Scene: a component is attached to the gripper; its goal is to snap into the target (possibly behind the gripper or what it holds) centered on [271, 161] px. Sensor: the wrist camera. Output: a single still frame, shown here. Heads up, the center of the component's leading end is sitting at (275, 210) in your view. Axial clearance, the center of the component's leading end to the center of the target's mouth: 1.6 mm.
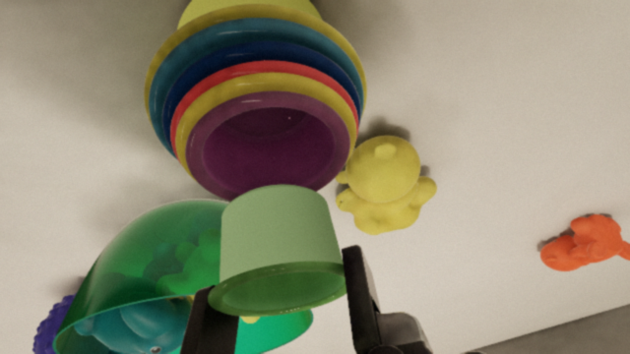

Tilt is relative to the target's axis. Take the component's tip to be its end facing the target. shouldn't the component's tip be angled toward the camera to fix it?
no

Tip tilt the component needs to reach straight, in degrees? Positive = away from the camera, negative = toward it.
+4°

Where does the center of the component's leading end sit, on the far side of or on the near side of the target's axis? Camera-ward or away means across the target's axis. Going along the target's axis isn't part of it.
far side

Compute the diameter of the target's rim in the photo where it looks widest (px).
138

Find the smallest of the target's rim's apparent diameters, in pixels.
91

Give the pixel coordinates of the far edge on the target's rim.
(276, 200)

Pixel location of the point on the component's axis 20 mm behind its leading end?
(280, 254)

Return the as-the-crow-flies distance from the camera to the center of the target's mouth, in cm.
13.0 cm

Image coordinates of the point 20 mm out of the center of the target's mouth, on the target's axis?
(277, 206)

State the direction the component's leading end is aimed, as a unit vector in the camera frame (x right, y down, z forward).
[-0.16, -0.81, 0.56]

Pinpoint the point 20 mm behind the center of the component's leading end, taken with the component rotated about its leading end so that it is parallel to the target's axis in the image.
(280, 252)

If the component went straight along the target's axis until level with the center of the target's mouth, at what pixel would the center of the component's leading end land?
(275, 207)

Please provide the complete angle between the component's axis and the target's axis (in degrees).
4
